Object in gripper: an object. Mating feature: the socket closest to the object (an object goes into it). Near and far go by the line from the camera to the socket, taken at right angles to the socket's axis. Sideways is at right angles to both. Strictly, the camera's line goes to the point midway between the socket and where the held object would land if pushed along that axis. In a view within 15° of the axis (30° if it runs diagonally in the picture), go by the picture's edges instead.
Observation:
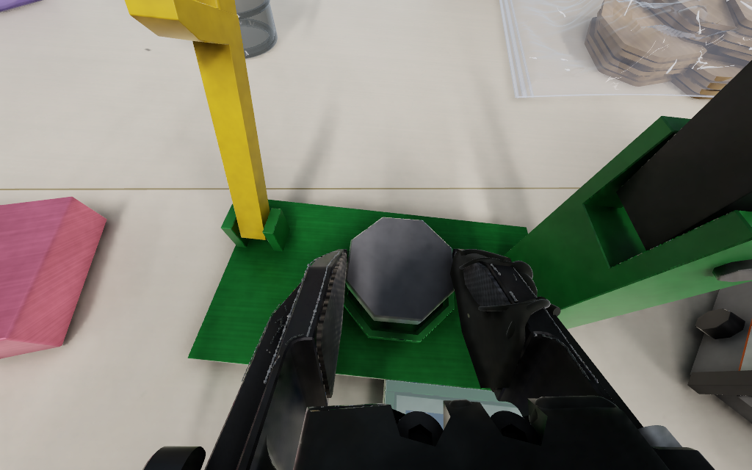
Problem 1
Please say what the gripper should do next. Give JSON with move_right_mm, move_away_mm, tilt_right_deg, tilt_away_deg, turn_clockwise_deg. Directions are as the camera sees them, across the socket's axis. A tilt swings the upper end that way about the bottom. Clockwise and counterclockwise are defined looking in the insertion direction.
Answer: {"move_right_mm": 0.7, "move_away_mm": -0.4, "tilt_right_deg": 1, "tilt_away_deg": 5, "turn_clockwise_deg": 0}
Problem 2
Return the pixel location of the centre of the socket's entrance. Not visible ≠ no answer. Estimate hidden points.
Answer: (397, 279)
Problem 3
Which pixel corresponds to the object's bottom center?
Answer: (398, 272)
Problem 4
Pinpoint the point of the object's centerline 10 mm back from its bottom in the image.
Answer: (400, 265)
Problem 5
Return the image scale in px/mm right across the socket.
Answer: 2.1
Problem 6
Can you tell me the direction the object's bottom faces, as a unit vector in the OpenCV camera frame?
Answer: [-0.01, 0.43, 0.90]
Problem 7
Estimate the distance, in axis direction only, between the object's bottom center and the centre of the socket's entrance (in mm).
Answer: 7.4 mm
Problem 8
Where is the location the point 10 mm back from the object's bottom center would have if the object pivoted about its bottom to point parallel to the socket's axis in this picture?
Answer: (401, 263)
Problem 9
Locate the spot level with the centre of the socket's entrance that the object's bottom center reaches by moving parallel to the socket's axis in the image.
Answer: (396, 278)
